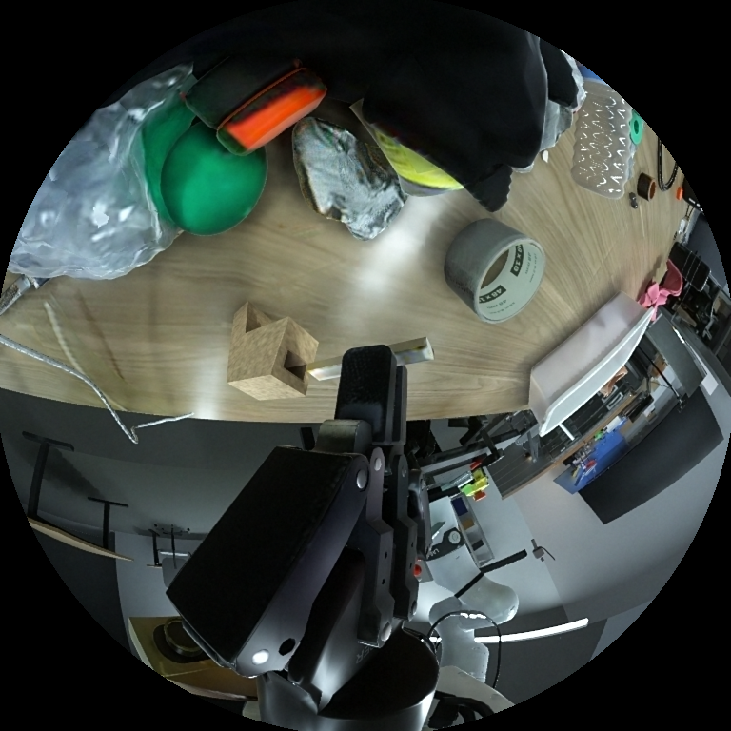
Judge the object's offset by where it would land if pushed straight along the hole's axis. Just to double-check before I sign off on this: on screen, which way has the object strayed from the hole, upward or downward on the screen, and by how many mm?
Downward, 4.8 mm

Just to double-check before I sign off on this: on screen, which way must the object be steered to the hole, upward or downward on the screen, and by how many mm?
Upward, 4.8 mm

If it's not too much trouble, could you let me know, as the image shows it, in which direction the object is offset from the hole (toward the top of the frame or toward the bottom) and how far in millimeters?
Toward the bottom of the frame, 4.8 mm

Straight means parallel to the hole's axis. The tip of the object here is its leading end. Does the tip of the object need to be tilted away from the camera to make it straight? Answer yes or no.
yes

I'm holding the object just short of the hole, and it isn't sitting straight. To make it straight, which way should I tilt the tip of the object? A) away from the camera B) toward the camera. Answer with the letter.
A

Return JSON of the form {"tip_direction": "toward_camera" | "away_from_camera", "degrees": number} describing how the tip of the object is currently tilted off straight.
{"tip_direction": "toward_camera", "degrees": 3.2}

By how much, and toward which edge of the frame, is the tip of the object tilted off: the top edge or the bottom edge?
2.4° toward the bottom edge

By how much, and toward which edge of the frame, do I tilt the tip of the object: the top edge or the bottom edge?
2.4° toward the top edge

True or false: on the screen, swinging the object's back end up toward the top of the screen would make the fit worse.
True

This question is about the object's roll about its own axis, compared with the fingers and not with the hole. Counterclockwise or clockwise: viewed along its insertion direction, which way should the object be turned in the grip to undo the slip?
It should be turned counterclockwise in the grip.

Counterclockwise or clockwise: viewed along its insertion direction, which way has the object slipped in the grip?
It has slipped clockwise in the grip.
